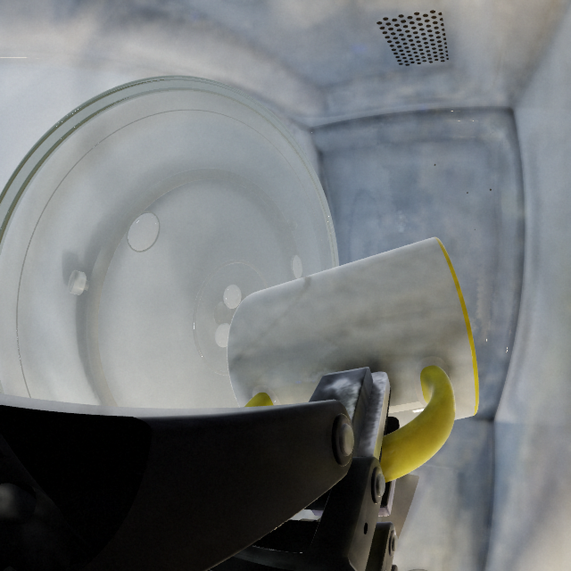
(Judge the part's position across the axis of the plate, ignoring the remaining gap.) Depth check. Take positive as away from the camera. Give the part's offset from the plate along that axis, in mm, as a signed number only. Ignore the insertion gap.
+6.8
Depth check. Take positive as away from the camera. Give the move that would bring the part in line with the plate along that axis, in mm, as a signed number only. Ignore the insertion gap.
-6.8
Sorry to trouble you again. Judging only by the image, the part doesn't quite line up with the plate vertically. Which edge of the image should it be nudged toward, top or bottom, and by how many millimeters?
Top, 21.2 mm
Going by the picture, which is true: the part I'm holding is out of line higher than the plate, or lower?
lower
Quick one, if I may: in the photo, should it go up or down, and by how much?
Up, 21.2 mm
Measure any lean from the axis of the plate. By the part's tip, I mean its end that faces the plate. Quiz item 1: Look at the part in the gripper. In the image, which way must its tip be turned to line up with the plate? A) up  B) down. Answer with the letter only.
A
